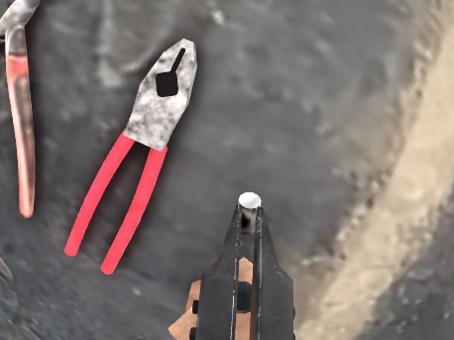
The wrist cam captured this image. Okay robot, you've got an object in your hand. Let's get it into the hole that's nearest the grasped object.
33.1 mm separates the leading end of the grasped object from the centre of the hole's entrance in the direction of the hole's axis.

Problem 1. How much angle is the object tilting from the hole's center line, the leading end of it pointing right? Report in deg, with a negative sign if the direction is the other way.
-1
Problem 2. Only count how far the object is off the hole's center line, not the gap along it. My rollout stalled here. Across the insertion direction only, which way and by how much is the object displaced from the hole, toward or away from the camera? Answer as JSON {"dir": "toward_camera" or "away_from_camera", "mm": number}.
{"dir": "away_from_camera", "mm": 20.5}
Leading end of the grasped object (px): (246, 227)
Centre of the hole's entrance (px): (241, 297)
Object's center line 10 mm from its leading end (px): (248, 212)
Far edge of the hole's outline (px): (243, 283)
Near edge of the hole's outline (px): (239, 310)
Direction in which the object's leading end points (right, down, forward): [-0.05, 0.63, 0.78]
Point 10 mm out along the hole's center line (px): (242, 289)
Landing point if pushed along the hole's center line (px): (242, 262)
